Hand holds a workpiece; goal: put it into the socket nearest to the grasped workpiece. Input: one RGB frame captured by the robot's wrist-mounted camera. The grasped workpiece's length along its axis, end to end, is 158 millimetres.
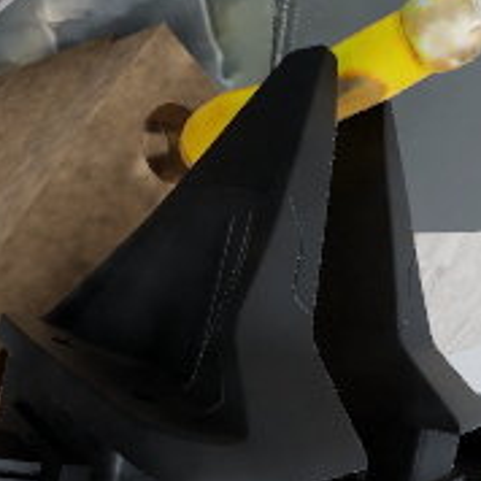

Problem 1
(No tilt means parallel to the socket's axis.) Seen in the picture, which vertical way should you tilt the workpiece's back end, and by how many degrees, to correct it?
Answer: Down, 16°
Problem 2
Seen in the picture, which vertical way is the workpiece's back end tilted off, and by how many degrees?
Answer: Up, 16°
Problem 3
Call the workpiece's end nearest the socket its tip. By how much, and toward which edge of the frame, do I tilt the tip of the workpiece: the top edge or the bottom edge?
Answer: 16° toward the top edge
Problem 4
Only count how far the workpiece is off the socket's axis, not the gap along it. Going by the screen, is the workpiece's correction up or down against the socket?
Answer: The correction is up on the screen.
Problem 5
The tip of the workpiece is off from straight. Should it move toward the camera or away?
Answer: away
